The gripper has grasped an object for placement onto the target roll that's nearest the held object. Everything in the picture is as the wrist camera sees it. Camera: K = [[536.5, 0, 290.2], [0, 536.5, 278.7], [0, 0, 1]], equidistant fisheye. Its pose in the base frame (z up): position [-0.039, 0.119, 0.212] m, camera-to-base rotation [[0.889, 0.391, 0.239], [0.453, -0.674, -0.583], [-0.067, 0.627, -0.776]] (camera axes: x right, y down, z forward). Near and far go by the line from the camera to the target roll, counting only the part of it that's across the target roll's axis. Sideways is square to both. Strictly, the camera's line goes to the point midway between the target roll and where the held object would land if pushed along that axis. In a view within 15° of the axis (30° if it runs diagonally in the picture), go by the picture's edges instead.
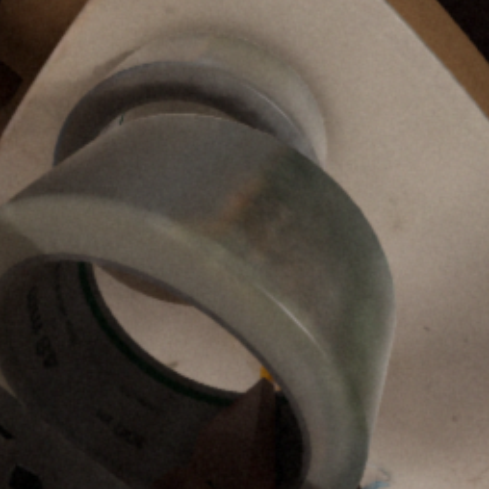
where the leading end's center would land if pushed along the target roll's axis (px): [234, 205]
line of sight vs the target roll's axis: 34°

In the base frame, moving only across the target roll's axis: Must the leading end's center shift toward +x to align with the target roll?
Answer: no
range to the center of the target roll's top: 19.7 cm

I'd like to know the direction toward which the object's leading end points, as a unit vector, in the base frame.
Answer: [0.21, 0.05, -0.98]

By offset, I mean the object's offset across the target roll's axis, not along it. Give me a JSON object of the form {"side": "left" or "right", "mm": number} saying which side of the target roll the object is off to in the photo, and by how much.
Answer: {"side": "right", "mm": 18.6}

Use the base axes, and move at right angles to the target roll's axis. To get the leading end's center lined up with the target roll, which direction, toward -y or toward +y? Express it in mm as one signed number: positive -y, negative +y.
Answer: 7.8
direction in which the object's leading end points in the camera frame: [0.27, -0.56, 0.78]
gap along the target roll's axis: 48.7 mm
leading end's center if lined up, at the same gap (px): [143, 286]
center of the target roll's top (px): [181, 201]

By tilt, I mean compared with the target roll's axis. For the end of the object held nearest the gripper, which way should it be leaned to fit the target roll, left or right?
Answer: right
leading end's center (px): [208, 293]
